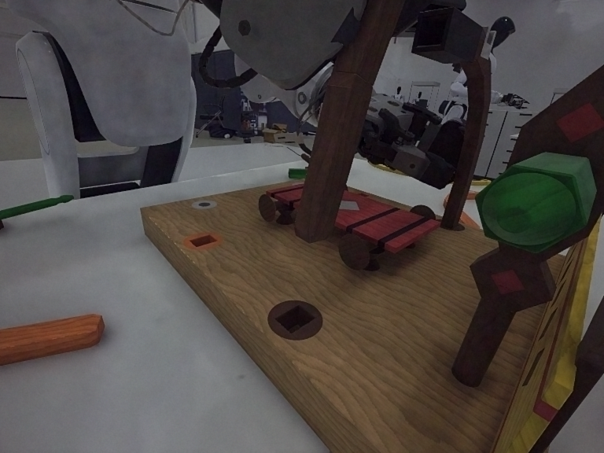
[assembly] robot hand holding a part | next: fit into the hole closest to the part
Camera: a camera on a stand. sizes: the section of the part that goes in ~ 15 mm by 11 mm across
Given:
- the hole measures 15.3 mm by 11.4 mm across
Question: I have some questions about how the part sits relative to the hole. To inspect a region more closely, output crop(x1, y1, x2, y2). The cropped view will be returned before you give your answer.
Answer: crop(120, 40, 440, 360)
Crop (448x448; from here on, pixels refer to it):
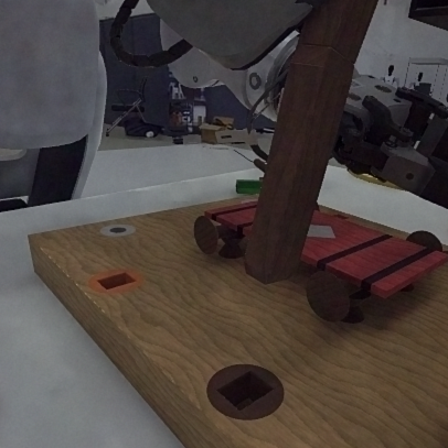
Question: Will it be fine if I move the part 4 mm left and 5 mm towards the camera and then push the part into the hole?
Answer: Not yet. Swing the part's back end 9° left and 4° towards the camera, pivoting on its leading end. Twist it 4° clockwise, as seen from its back end. Then make that move, and push it straight in.
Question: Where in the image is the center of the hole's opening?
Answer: (245, 389)
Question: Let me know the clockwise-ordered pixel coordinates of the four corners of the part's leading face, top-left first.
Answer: (243, 273), (270, 267), (291, 279), (265, 286)
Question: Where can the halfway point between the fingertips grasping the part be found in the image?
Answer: (353, 11)
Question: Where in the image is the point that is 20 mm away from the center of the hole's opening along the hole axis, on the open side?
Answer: (248, 344)
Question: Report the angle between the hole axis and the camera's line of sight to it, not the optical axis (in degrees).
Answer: 47
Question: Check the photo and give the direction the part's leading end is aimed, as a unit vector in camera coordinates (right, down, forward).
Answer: [-0.22, 0.91, 0.35]
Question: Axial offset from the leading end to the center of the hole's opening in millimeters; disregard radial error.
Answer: 44 mm
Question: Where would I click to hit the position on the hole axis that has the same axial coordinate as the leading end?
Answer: (253, 282)
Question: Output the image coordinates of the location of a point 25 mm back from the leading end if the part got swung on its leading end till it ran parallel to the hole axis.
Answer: (274, 202)
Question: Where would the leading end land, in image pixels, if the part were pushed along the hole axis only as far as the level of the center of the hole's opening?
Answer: (258, 381)
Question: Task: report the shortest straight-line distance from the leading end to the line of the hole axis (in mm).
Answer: 7
